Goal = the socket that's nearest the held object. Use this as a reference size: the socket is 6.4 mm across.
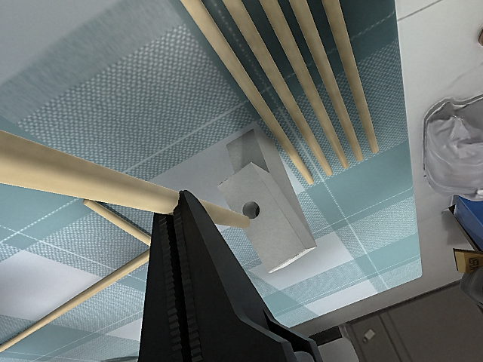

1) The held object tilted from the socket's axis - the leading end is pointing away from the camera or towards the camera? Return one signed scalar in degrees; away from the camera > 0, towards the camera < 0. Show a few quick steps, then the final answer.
Leading end at (244, 222)
50 mm back along its center line: (156, 198)
If it were straight, that would be at (161, 215)
The difference has a component of 7.7 px away from the camera
At about 4.68 px/mm, that's 7.7 / 4.68 = 1.6 mm
Its tail end leans asin(1.6 / 50) = 2° that way, so its leading end points towards the camera
Final answer: -2
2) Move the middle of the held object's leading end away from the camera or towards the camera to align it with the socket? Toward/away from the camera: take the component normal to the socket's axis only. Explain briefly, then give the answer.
Leading end at (244, 222), socket at (251, 210)
Gap along the axis ≈ 16.9 mm
Pushed straight in, it lands at (259, 223)
Its miss has a component of 10.0 px towards the camera
Scale that way ≈ 2.7 px/mm
Offset = 10.0 / 2.7 = 3.7 mm
Final answer: away
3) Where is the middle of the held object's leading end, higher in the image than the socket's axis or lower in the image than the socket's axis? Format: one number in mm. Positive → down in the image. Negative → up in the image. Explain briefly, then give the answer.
Leading end at (244, 222), socket at (251, 210)
Gap along the axis ≈ 16.9 mm
Pushed straight in, it lands at (259, 223)
Its miss has a component of 12.1 px down in the image
Scale that way ≈ 2.82 px/mm
Offset = 12.1 / 2.82 = 4.3 mm
Final answer: 4.3
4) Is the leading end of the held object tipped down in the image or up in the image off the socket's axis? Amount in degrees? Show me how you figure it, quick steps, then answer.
Leading end at (244, 222)
50 mm back along its center line: (156, 198)
If it were straight, that would be at (161, 215)
The difference has a component of 15.9 px up in the image
At about 5.38 px/mm, that's 15.9 / 5.38 = 3.0 mm
Its tail end leans asin(3.0 / 50) = 3° that way, so its leading end points down in the image
Final answer: down, 3°
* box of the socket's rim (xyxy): [242, 201, 259, 219]
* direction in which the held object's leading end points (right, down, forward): [0.34, 0.19, 0.92]
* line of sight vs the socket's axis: 17°
